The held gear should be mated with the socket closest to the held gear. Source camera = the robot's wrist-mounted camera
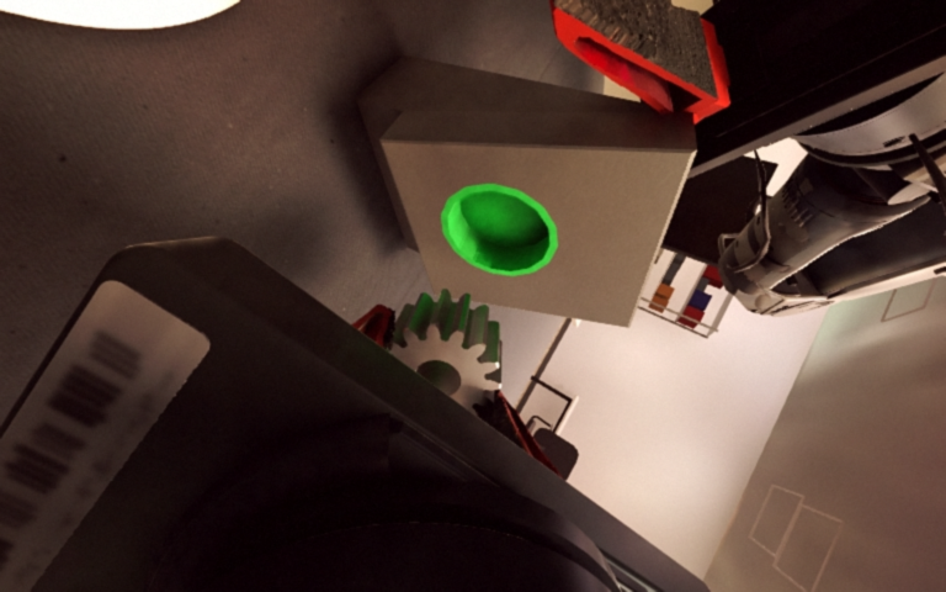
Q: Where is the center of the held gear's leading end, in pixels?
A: (448,336)

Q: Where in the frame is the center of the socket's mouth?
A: (497,235)

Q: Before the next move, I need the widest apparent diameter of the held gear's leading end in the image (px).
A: 106

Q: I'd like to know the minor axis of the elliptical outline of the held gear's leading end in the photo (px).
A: 88

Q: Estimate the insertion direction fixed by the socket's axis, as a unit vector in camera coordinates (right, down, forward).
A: [0.30, -0.77, 0.56]

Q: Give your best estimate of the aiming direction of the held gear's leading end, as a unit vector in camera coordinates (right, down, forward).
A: [0.08, -0.46, 0.89]

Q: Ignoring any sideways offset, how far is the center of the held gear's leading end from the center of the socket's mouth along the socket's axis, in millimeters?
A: 41.4 mm

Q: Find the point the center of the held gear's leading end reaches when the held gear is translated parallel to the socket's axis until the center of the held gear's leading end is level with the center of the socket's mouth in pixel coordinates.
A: (478,261)

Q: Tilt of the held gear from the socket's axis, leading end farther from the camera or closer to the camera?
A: Farther

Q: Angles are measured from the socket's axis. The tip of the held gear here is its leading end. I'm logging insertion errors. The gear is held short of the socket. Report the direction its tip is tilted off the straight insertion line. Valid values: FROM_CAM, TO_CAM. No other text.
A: FROM_CAM

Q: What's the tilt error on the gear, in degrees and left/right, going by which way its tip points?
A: 5° left

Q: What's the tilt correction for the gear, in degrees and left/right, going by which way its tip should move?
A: 5° right

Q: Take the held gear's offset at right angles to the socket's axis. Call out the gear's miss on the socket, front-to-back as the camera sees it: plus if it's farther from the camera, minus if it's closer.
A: +20.3 mm

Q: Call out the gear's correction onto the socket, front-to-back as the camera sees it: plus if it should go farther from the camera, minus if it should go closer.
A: -20.3 mm

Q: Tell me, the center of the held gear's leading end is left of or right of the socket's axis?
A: Left
